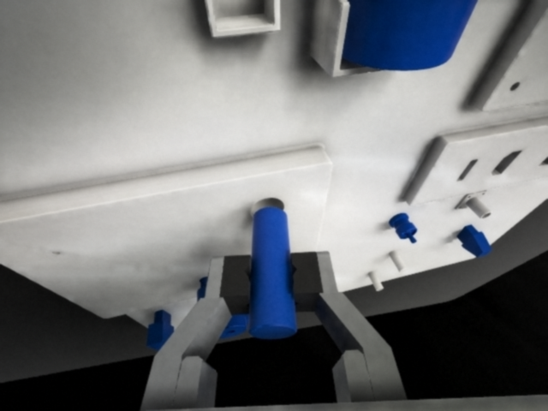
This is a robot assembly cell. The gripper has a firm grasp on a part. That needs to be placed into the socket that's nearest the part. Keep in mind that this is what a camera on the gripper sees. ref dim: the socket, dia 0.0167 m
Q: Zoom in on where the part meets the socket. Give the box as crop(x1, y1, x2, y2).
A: crop(190, 180, 390, 380)
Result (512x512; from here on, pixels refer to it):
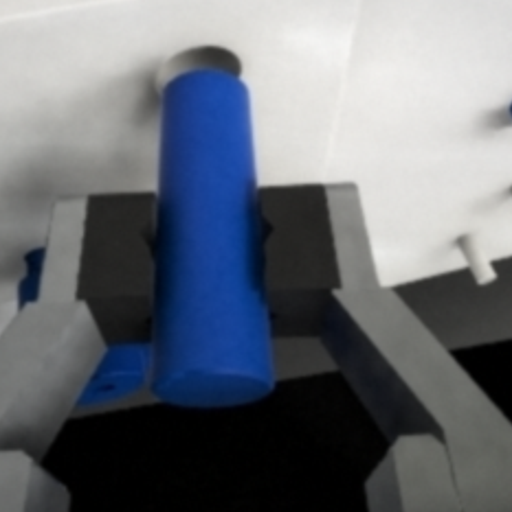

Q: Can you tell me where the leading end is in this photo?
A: (205, 96)

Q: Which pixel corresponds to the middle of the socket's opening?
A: (198, 77)

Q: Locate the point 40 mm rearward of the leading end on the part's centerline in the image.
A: (210, 320)

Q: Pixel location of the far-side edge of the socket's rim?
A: (206, 102)

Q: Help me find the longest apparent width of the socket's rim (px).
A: 87 px

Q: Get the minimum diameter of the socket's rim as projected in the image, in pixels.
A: 55 px

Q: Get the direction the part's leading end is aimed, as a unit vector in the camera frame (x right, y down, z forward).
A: [-0.03, -0.74, 0.67]

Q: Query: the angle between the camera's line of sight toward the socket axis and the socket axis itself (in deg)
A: 51°

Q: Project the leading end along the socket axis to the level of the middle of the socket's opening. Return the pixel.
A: (196, 66)

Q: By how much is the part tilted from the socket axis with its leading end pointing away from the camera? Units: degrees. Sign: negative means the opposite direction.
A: 3

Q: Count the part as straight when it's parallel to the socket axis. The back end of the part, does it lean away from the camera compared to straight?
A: No

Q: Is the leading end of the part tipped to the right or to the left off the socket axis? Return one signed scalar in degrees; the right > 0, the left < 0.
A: 11

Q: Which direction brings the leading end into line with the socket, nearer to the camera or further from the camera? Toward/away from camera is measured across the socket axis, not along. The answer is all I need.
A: further

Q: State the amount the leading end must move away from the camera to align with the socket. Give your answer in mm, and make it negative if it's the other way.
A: 3

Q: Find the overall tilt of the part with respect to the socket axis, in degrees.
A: 12°
